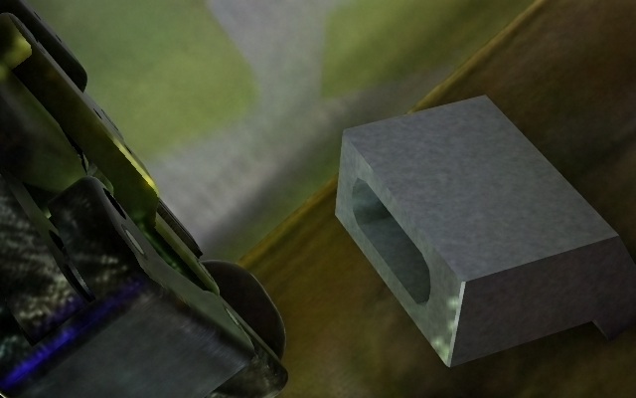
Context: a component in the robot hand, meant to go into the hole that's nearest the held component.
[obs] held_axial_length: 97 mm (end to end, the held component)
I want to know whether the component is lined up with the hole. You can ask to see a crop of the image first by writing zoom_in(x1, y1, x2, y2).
zoom_in(160, 98, 460, 398)
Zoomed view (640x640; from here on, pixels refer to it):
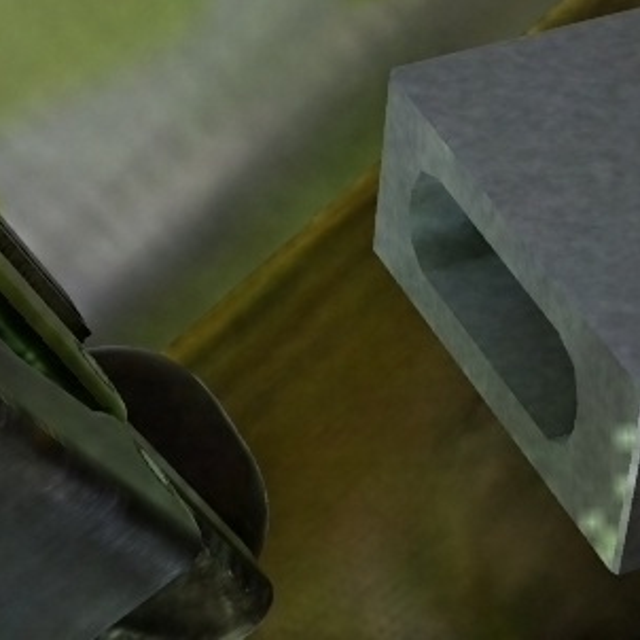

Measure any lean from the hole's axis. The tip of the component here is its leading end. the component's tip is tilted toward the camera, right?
yes

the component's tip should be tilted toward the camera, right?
no

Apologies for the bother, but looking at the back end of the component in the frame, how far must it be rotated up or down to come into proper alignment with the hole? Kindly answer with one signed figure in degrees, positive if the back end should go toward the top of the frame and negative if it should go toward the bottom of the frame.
+8°

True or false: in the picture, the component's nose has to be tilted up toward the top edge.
False

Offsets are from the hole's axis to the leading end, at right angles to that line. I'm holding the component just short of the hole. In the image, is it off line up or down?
down

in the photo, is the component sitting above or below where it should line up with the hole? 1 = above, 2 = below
2

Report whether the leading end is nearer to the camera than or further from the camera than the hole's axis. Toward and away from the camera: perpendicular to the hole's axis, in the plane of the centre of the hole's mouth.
further

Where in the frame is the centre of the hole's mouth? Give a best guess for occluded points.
(489, 304)

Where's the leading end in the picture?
(237, 436)

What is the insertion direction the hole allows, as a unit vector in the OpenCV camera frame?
[0.90, -0.24, 0.37]

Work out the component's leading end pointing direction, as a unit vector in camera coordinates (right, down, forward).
[0.89, -0.39, 0.24]

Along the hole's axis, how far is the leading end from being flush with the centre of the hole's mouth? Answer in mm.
31.2 mm

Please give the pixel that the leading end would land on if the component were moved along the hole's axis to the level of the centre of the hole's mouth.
(493, 361)

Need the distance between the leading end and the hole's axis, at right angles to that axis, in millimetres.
6.9
